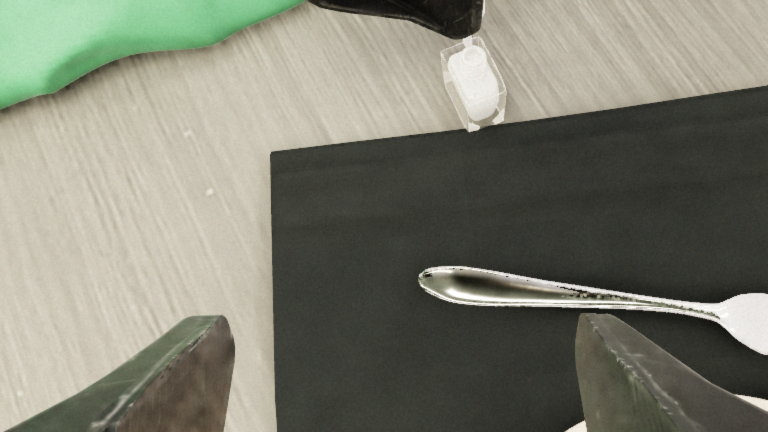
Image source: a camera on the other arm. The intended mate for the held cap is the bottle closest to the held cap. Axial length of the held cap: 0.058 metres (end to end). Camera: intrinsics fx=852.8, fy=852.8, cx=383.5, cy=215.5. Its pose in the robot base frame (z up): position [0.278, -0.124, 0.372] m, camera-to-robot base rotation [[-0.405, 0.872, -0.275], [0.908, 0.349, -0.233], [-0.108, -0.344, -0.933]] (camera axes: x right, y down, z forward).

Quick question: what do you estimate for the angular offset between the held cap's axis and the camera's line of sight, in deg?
32
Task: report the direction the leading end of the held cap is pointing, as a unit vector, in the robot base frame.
[0.00, 0.03, -1.00]
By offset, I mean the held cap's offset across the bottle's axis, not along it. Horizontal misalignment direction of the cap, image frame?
left
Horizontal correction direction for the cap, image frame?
right
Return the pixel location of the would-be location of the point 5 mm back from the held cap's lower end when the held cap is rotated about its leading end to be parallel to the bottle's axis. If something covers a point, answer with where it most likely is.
(467,40)
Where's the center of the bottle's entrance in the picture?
(472,55)
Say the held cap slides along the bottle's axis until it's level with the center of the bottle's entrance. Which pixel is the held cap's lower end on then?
(468,55)
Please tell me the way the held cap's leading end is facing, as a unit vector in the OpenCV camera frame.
[0.13, 0.35, 0.93]
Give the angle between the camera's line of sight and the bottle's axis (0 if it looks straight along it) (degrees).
31
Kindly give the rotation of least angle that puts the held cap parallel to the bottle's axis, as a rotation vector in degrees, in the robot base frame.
[-2, 0, 0]
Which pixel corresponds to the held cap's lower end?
(467,46)
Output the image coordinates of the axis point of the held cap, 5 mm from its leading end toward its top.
(467,40)
